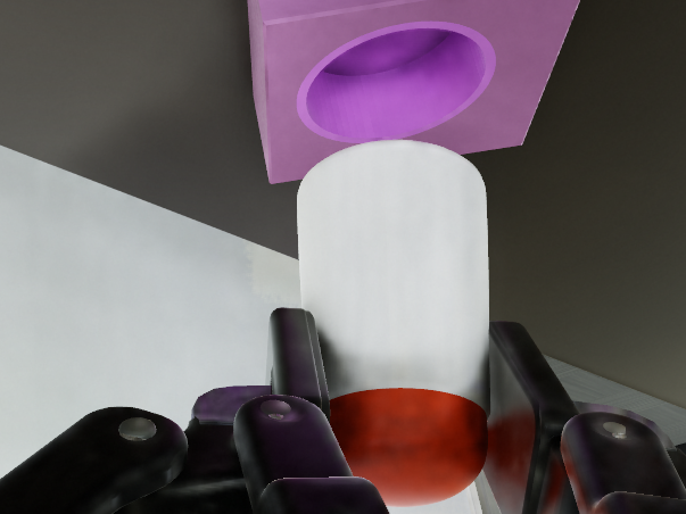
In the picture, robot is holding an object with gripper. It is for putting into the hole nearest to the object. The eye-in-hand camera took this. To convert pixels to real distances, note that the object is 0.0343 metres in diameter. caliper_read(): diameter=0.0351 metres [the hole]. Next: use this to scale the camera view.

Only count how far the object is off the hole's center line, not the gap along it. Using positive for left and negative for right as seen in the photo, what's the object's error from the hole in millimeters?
+6 mm

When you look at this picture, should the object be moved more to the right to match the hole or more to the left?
right

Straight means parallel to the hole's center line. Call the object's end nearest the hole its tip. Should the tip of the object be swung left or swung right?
It should be swung left.

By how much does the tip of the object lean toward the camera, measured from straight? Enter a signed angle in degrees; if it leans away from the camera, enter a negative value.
-7°

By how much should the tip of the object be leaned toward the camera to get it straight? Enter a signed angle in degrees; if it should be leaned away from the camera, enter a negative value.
7°
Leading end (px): (389, 189)
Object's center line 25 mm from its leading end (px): (393, 309)
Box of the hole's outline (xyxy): [306, 28, 485, 138]
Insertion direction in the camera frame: [-0.13, -0.90, 0.42]
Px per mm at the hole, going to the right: 5.3
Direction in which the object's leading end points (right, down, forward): [0.06, -0.87, 0.48]
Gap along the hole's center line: 22 mm
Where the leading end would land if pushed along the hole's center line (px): (366, 94)
